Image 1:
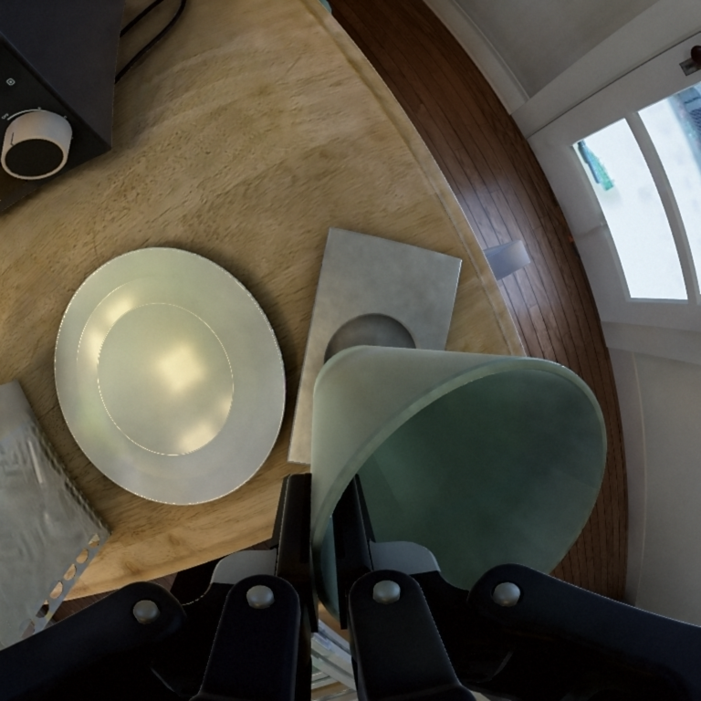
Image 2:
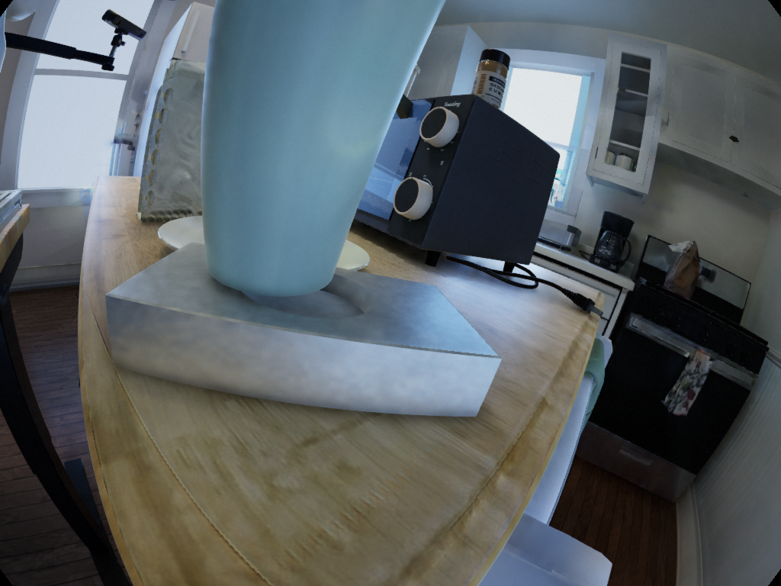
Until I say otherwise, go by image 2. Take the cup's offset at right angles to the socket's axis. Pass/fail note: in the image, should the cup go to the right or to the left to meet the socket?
To the right
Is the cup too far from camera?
Yes
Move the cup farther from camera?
No
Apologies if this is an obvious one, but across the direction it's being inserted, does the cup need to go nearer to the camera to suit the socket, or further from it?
nearer
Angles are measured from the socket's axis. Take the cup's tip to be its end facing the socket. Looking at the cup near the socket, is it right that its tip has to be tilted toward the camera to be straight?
Yes
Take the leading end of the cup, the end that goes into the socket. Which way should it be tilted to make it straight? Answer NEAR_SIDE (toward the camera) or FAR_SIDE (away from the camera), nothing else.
NEAR_SIDE
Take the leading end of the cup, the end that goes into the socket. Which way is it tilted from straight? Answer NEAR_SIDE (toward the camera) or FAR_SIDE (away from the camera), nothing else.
FAR_SIDE
